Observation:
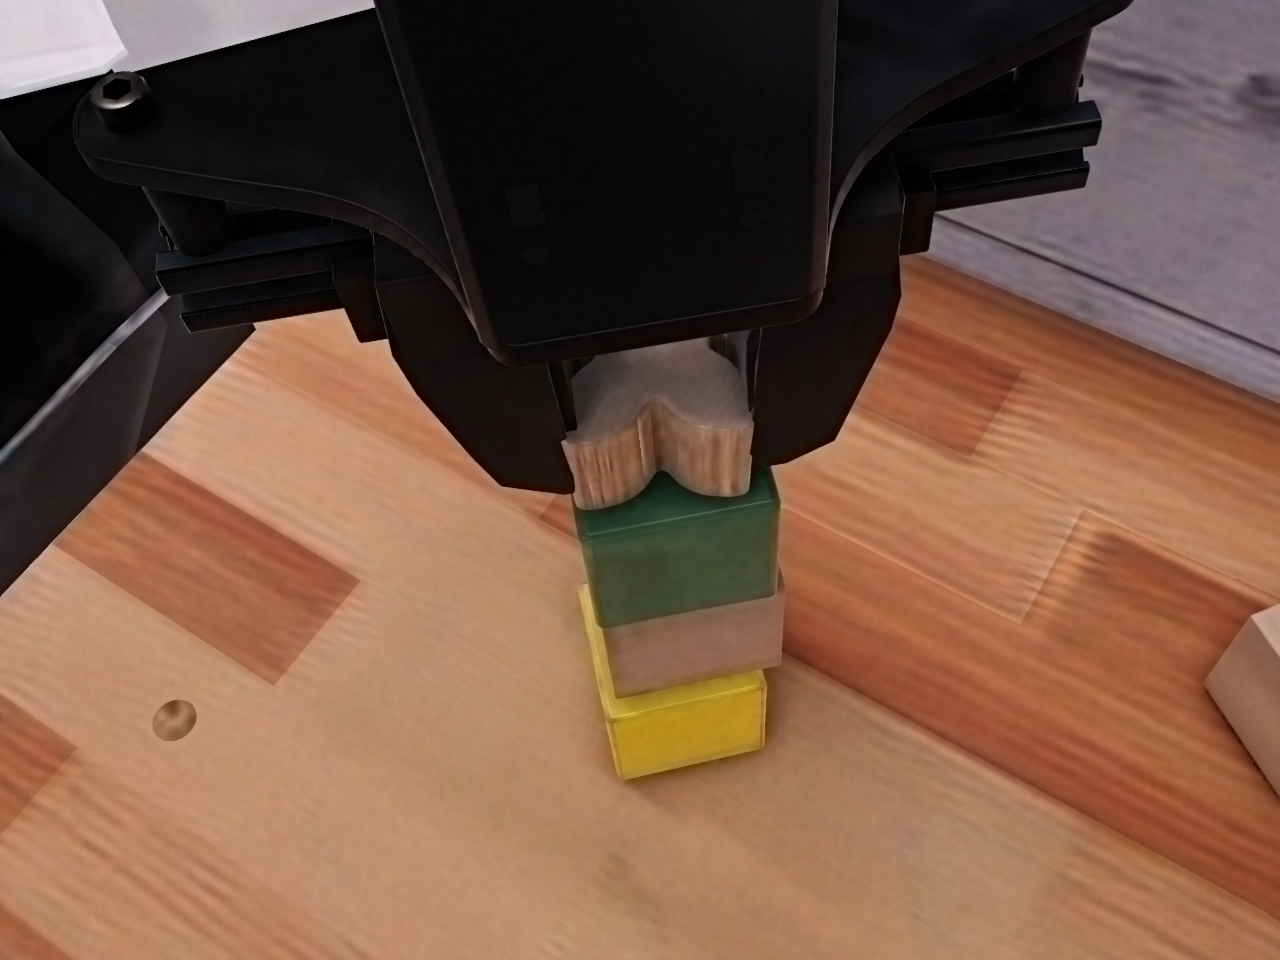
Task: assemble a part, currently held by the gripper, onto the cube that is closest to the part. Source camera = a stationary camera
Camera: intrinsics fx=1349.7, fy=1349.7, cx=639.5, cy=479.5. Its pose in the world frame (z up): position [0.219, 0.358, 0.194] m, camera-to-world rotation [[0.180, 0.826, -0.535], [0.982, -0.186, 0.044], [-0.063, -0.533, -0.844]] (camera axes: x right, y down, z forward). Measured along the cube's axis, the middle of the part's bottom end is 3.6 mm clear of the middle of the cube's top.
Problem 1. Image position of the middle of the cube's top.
(661, 437)

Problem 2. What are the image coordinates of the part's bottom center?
(657, 424)

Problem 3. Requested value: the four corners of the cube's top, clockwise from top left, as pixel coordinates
(548, 376), (737, 341), (783, 503), (579, 542)

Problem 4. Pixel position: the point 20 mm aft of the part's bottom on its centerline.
(652, 362)

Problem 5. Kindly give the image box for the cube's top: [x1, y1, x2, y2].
[548, 341, 783, 542]

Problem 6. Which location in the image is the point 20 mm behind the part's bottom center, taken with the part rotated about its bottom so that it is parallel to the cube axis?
(649, 336)

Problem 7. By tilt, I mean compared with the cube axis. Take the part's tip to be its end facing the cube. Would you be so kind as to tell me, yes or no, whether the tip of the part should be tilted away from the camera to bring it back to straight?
No

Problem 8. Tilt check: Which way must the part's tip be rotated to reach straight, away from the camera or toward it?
The tip must be rotated 11° toward the camera.

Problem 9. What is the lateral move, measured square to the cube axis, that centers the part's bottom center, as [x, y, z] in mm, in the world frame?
[-0.1, 0.5, 0.0]

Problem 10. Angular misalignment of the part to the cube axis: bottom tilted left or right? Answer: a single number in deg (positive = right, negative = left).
0

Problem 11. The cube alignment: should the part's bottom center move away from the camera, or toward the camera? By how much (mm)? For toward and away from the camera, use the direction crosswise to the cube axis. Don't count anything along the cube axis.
Away, 0.1 mm

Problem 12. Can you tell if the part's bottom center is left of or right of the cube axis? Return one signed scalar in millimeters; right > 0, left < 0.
-0.5

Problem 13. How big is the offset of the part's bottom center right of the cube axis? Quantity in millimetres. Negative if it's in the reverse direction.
-0.5

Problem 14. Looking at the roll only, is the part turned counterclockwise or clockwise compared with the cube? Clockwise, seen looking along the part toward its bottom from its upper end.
Clockwise

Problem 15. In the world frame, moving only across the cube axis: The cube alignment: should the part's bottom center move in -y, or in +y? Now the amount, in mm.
+y, 0.5 mm
